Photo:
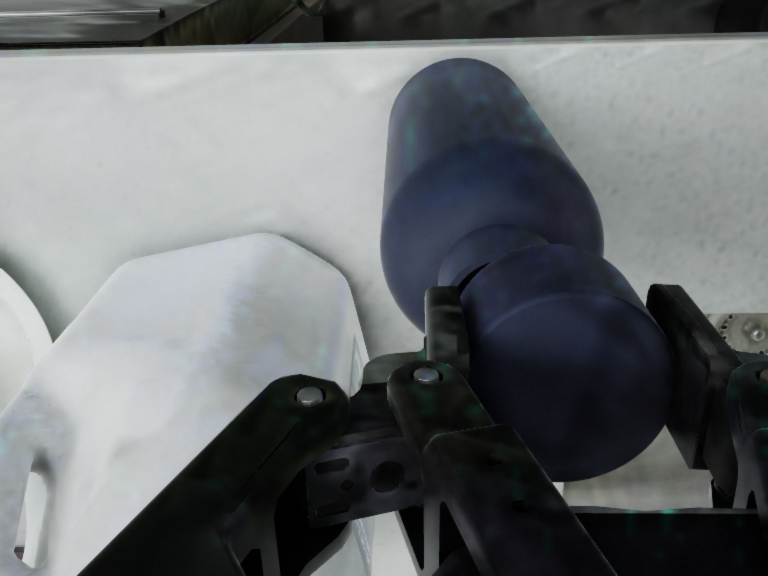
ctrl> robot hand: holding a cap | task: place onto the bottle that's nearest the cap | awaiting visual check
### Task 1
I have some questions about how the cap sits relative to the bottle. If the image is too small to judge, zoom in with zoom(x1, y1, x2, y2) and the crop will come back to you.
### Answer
zoom(340, 50, 750, 460)
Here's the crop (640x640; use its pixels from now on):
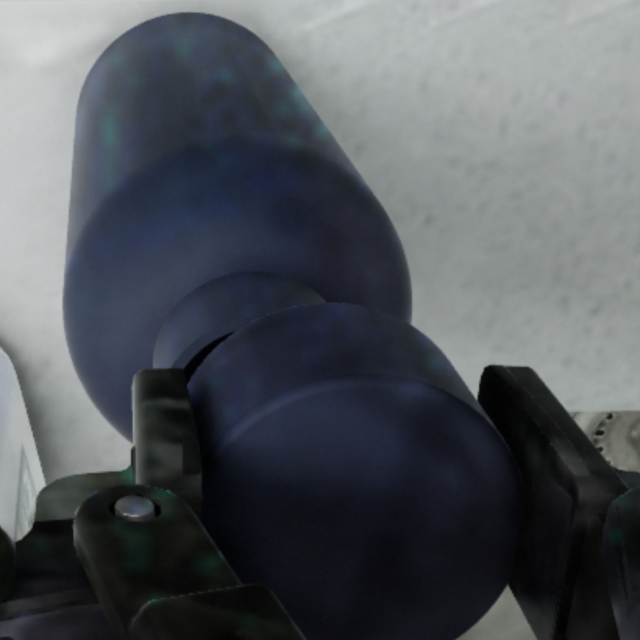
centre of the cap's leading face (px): (318, 439)

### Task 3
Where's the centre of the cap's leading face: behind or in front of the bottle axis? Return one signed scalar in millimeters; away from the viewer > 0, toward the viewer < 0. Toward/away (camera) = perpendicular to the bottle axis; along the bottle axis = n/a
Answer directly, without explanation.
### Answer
-11.4

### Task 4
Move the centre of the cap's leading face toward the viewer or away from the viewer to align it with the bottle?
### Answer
away

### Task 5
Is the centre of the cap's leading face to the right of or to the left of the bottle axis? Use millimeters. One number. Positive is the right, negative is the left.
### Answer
7.0

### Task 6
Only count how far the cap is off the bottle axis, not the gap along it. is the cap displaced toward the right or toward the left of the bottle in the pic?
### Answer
toward the right
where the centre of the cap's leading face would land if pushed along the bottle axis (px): (285, 342)
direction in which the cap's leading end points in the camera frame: [0.03, -0.38, 0.92]

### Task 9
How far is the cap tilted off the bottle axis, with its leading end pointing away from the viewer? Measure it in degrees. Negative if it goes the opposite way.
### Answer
2

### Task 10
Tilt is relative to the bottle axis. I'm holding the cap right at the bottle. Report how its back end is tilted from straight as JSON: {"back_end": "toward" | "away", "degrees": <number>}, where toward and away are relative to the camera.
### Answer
{"back_end": "toward", "degrees": 2}
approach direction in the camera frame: [0.02, -0.42, 0.91]
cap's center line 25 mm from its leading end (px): (350, 526)
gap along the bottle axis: 35.0 mm
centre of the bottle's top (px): (262, 411)
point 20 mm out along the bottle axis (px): (278, 468)
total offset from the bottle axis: 13.4 mm
